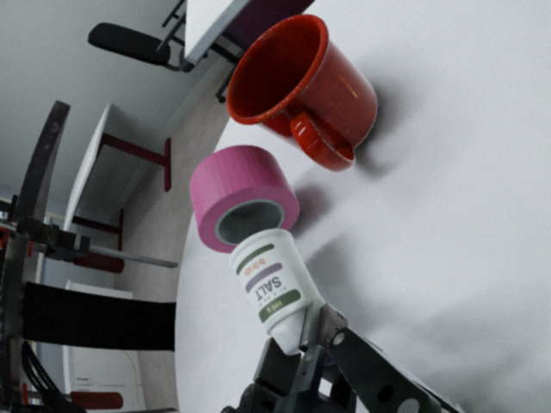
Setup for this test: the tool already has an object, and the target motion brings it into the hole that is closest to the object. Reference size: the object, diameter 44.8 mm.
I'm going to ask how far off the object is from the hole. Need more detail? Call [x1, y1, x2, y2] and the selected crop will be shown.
[200, 170, 390, 360]
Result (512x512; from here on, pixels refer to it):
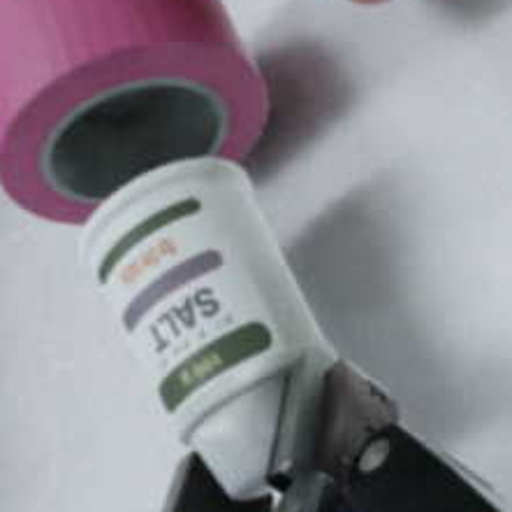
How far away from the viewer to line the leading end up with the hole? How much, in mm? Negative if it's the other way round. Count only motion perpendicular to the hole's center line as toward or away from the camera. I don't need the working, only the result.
0.7
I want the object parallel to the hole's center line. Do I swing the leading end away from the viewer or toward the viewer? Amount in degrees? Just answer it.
away, 1 degree
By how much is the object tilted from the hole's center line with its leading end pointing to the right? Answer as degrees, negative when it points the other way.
-6
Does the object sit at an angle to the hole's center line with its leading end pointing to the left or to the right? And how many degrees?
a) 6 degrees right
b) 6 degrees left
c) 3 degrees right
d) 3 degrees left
b
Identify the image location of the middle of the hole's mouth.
x=136, y=146
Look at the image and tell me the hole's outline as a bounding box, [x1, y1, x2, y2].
[51, 85, 219, 198]
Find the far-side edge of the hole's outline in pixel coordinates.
x=152, y=190
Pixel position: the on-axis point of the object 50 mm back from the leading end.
x=259, y=398
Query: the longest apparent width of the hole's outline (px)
175 px
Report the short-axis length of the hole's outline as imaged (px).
102 px
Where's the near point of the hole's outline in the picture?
x=118, y=93
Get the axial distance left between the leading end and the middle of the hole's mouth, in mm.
22.7 mm
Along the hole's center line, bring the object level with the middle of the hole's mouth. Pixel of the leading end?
x=137, y=144
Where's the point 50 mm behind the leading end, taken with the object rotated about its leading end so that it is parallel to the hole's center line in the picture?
x=235, y=407
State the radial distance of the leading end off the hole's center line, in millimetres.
0.8 mm
